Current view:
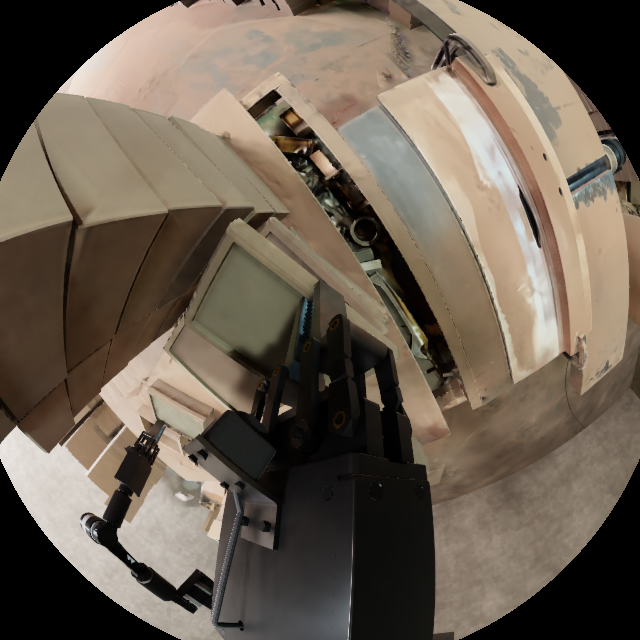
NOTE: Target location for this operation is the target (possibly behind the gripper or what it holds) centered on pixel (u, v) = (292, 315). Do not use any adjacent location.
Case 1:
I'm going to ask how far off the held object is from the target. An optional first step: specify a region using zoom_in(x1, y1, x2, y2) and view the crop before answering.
zoom_in(70, 110, 460, 500)
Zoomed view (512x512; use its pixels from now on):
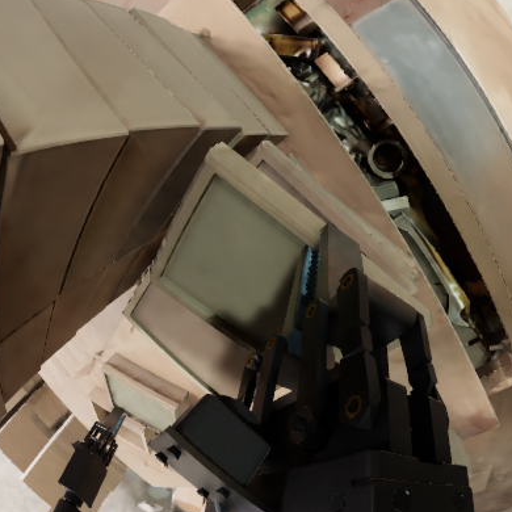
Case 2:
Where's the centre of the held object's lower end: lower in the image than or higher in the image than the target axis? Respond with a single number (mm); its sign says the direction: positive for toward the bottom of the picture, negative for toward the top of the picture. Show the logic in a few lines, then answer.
Leading end at (279, 290), target at (291, 269)
Gap along the axis ≈ 46.2 mm
Pushed straight on, it lands at (295, 265)
Its miss has a component of 4.6 px toward the top of the picture
Scale that way ≈ 1.08 px/mm
Offset = 4.6 / 1.08 = 4.3 mm
Final answer: -4.3
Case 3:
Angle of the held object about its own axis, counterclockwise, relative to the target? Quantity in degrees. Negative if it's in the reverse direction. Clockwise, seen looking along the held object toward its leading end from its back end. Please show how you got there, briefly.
Across its leading end, its midline runs from (179, 215) to (368, 353)
Matched to the target, that would run from (180, 213) to (367, 354)
So it's rolled about 1° counterclockwise
Final answer: 1
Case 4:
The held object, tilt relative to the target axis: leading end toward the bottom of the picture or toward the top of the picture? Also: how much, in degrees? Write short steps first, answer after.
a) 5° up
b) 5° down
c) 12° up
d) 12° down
Leading end at (279, 290)
10 mm back along its center line: (275, 299)
If it were straight, that would be at (275, 297)
The difference has a component of 2.5 px toward the bottom of the picture
At about 1.26 px/mm, that's 2.5 / 1.26 = 2.0 mm
Its back end leans asin(2.0 / 10) = 12° that way, so its leading end points toward the top of the picture
Final answer: c
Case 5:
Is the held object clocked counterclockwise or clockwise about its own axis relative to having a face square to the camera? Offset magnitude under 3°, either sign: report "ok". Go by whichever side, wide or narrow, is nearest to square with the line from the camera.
clockwise
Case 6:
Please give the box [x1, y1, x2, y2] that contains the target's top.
[184, 143, 417, 366]
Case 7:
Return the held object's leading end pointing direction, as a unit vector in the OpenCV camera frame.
[0.17, -0.60, 0.79]
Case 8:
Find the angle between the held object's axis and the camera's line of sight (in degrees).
44
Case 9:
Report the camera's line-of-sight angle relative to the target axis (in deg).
29
